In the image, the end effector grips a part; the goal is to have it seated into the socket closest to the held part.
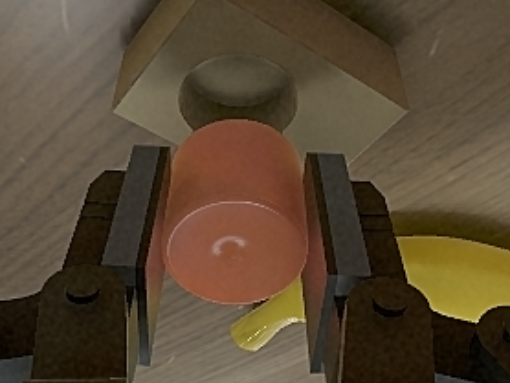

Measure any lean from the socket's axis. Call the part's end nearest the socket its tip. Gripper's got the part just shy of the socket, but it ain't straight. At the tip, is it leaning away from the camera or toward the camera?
Away
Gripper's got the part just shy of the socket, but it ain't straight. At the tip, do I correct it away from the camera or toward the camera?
Toward
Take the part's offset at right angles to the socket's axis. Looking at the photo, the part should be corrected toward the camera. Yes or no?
No
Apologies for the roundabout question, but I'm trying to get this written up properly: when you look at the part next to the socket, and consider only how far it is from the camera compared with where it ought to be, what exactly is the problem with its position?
It's too close to the camera
